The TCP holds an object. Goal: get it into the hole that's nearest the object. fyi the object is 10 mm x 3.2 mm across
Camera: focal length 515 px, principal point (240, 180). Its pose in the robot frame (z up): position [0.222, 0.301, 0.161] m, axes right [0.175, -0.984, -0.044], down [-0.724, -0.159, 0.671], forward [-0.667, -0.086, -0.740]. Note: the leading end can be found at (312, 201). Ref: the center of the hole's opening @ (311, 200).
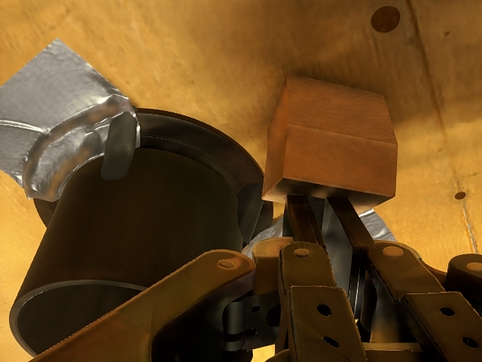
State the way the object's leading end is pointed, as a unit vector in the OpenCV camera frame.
[0.02, -0.96, 0.28]
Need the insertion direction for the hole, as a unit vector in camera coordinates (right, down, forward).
[0.13, -0.95, 0.28]
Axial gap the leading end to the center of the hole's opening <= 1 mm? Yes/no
yes
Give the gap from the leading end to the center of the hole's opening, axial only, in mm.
0.5 mm
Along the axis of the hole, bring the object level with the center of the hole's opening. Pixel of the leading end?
(312, 200)
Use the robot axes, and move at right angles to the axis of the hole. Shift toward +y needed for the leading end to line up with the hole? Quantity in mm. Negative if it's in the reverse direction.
0.5
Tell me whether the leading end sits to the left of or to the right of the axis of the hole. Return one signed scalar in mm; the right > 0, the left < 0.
0.5
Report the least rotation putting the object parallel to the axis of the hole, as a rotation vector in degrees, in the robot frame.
[-5, -1, -3]
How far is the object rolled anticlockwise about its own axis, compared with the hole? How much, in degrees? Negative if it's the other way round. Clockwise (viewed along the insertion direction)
19
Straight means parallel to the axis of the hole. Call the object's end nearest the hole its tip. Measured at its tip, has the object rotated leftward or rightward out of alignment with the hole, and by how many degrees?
Leftward, 6°
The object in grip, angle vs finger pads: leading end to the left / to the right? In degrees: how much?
Hard to tell from this view: probably between 10 deg left and 30 deg right. A closer look or another angle would help.
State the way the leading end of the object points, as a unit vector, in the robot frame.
[0.51, 0.11, -0.85]
